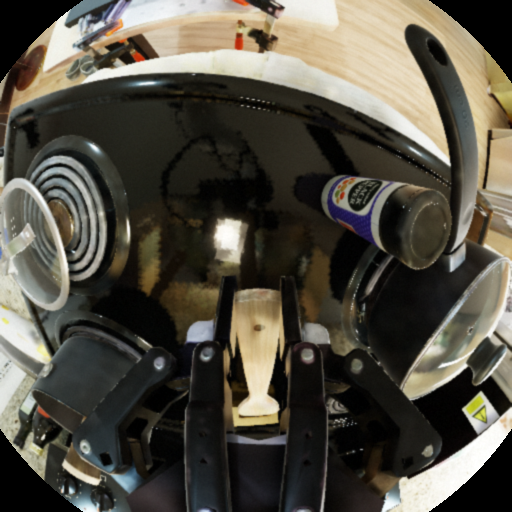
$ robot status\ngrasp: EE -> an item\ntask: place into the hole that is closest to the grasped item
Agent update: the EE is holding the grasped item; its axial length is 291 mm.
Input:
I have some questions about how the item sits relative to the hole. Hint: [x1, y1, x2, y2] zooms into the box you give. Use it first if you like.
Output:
[210, 340, 340, 470]
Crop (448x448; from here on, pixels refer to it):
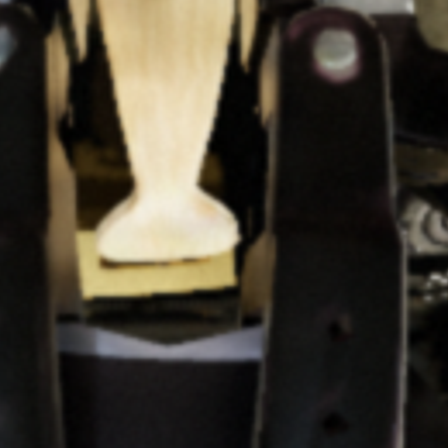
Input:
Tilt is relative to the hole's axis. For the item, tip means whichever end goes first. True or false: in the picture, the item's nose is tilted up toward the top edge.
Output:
False
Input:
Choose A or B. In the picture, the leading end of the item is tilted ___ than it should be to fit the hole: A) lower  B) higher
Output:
A
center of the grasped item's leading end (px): (167, 256)
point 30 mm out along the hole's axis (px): (168, 260)
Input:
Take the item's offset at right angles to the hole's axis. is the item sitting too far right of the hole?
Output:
yes
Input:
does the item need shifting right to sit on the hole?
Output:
no
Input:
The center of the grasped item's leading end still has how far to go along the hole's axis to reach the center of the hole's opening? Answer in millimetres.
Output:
Can't tell exactly from nearly end-on: probably 0 to 13 mm. A side view would help.
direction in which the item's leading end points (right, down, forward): [0.01, 0.81, 0.59]
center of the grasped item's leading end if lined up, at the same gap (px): (155, 256)
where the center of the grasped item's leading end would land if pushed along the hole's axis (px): (165, 255)
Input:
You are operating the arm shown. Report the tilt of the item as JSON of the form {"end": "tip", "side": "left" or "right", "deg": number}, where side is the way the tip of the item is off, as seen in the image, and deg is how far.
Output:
{"end": "tip", "side": "right", "deg": 12.0}
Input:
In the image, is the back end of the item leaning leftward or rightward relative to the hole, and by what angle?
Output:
Leftward, 12.0°
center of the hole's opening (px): (154, 256)
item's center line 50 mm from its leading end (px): (166, 233)
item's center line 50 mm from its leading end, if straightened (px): (193, 262)
